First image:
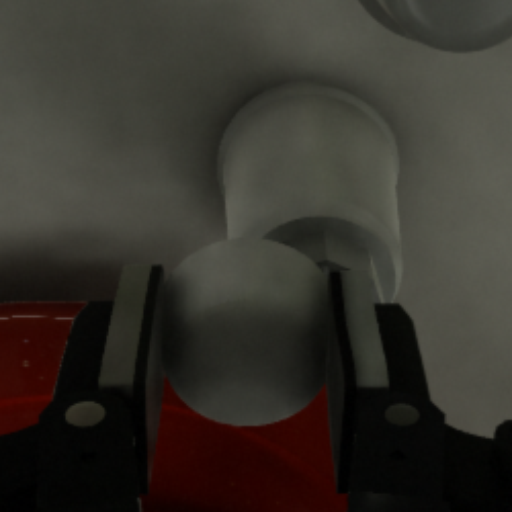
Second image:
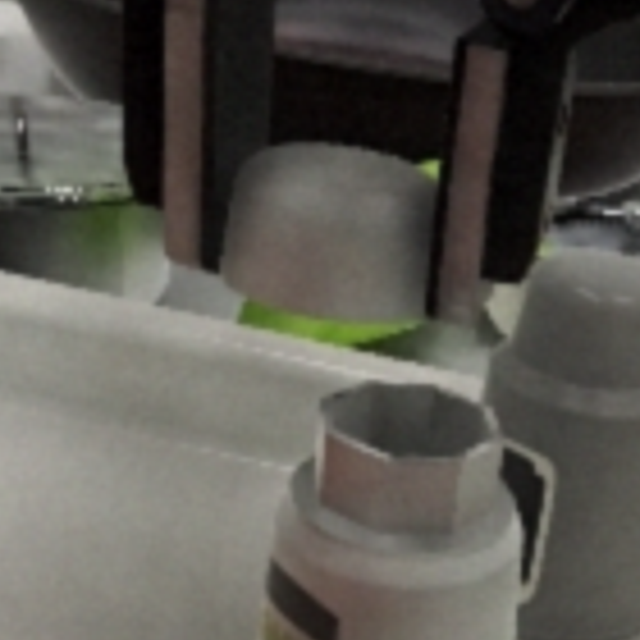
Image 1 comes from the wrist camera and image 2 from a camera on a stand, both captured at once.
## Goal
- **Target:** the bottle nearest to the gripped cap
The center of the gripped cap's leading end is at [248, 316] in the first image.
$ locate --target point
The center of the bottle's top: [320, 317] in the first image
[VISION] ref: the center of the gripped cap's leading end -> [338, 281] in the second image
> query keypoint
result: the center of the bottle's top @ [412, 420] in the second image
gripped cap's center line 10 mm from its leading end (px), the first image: [247, 348]
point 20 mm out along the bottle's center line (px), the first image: [325, 379]
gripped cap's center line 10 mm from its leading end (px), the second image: [344, 211]
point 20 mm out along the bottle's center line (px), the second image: [426, 284]
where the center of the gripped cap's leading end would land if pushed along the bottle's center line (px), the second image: [332, 373]
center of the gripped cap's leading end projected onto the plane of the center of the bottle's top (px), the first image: [248, 274]

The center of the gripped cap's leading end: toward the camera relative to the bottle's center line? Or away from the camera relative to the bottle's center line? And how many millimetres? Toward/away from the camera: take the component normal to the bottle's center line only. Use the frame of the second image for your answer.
away, 12.6 mm
